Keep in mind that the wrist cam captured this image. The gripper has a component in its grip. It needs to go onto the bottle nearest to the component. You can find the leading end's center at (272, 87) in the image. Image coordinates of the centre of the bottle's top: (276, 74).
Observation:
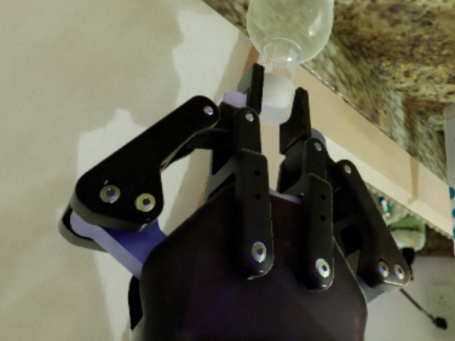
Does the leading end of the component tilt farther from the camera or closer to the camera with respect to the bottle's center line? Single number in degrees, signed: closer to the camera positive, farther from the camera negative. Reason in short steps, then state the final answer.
If it were straight, the component would be seen about 55° from end-on
It's seen about 54° from end-on
Its back end leans 55 - 54 = 1° closer to the camera, so its leading end points farther from the camera
So: -1

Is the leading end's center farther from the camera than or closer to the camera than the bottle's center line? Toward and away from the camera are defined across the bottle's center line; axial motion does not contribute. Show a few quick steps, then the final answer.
Leading end at (272, 87), bottle at (276, 74)
Gap along the axis ≈ 7.6 mm
Pushed straight on, it lands at (274, 77)
Its miss has a component of 3.3 px farther from the camera
Scale that way ≈ 0.97 px/mm
Offset = 3.3 / 0.97 = 3.4 mm
So: farther

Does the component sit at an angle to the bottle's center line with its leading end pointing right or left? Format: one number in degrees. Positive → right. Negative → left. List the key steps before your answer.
Leading end at (272, 87)
10 mm back along its center line: (269, 100)
If it were straight, that would be at (269, 100)
The difference has a component of 0.3 px right
At about 1.72 px/mm, that's 0.3 / 1.72 = 0.2 mm
Its back end leans asin(0.2 / 10) = 1° that way, so its leading end points left
So: -1

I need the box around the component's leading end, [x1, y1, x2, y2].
[249, 72, 295, 100]

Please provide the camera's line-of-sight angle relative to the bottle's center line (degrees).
53
